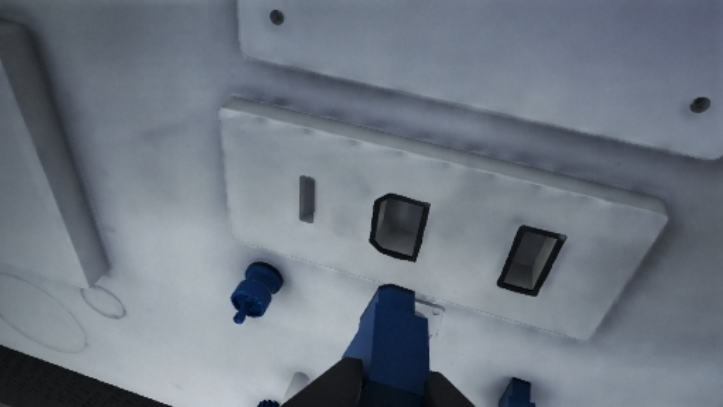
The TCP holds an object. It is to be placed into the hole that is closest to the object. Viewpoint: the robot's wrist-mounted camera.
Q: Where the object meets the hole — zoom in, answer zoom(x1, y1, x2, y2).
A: zoom(150, 30, 520, 400)
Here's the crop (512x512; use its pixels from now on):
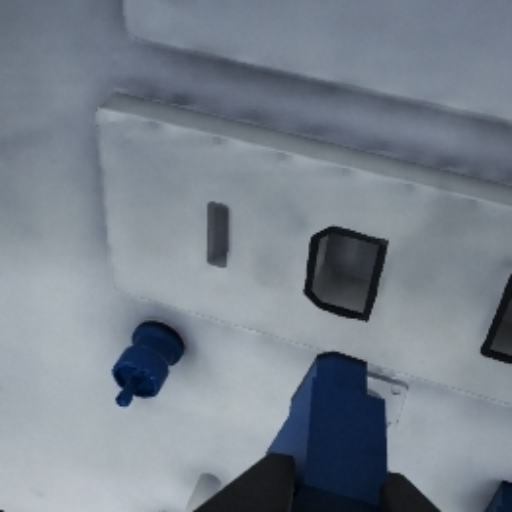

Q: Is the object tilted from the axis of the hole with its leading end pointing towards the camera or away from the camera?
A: Away

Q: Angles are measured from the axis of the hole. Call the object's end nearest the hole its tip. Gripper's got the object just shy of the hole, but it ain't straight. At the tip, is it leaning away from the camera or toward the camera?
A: Away

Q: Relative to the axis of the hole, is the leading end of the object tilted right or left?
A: Left

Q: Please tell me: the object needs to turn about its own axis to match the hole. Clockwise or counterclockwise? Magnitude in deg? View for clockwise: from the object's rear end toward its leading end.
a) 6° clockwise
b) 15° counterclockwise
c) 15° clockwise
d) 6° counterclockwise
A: b

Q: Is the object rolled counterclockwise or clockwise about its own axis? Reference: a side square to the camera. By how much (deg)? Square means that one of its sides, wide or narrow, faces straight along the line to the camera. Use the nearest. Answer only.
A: 20° clockwise

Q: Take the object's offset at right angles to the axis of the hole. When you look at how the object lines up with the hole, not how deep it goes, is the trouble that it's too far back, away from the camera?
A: No
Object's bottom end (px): (325, 384)
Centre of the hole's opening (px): (342, 274)
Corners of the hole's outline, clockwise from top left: (320, 229), (379, 244), (362, 315), (309, 301)
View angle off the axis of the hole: 42°
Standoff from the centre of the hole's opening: 29.1 mm
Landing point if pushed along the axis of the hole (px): (360, 276)
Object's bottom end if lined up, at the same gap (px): (304, 380)
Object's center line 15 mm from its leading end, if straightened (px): (301, 457)
